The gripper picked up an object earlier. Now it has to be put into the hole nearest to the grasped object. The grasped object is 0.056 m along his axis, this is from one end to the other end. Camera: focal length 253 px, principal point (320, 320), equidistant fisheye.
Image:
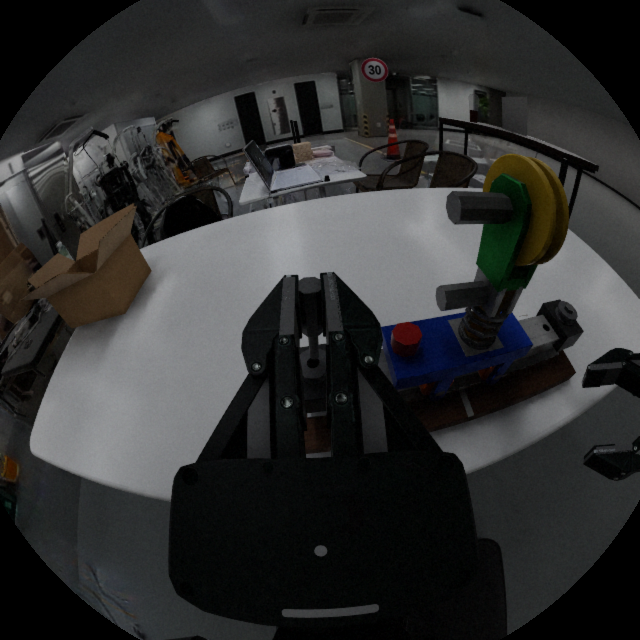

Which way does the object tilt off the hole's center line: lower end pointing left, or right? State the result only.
left

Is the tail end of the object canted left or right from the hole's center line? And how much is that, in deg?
right, 7.4°
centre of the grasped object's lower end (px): (314, 356)
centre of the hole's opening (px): (313, 362)
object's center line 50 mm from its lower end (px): (310, 294)
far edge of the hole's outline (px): (311, 358)
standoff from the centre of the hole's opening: 4.1 mm
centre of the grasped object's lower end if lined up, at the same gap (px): (312, 359)
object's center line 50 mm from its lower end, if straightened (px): (298, 299)
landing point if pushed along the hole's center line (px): (315, 360)
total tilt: 7.9°
